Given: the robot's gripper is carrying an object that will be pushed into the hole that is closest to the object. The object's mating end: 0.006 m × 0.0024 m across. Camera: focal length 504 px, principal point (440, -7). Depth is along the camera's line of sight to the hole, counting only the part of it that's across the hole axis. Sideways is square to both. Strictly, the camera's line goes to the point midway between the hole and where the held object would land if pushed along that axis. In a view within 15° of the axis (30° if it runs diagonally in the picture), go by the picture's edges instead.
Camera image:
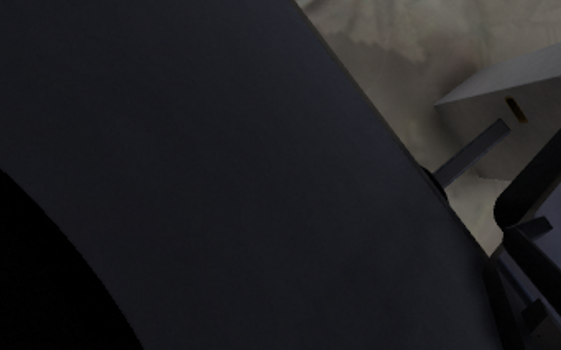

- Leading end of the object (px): (505, 124)
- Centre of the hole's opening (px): (515, 109)
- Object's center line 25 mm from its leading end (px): (449, 171)
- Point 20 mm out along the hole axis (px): (473, 145)
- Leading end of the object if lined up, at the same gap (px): (505, 118)
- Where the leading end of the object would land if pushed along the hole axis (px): (515, 116)
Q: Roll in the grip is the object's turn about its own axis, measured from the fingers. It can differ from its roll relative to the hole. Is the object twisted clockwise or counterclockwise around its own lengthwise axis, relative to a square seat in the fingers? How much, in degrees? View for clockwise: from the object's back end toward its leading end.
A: Unclear from this view: probably between 20 degrees clockwise and 22 degrees counterclockwise. I'd look again from closer, or from another side.
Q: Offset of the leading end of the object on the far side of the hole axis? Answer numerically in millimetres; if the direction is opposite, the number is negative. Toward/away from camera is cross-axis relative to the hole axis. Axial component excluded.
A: 3.4
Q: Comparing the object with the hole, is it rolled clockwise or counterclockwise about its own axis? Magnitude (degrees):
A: Unclear from this view: somewhere between 4 degrees counterclockwise and 46 degrees counterclockwise. I'd look again from closer, or from another side.
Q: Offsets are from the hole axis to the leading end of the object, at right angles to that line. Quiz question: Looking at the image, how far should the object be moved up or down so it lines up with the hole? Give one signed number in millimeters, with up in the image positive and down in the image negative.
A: +1.5 mm
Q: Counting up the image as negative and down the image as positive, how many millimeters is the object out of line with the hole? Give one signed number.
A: +1.5 mm
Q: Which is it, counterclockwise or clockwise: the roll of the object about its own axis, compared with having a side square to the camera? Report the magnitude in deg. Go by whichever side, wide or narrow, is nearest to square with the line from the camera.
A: Unclear from this view: probably between 21 degrees clockwise and 21 degrees counterclockwise. A closer look or another angle would help.
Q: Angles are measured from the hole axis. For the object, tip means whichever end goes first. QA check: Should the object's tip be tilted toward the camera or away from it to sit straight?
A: The tip should be tilted 5° away from the camera.
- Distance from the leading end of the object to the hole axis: 3.8 mm
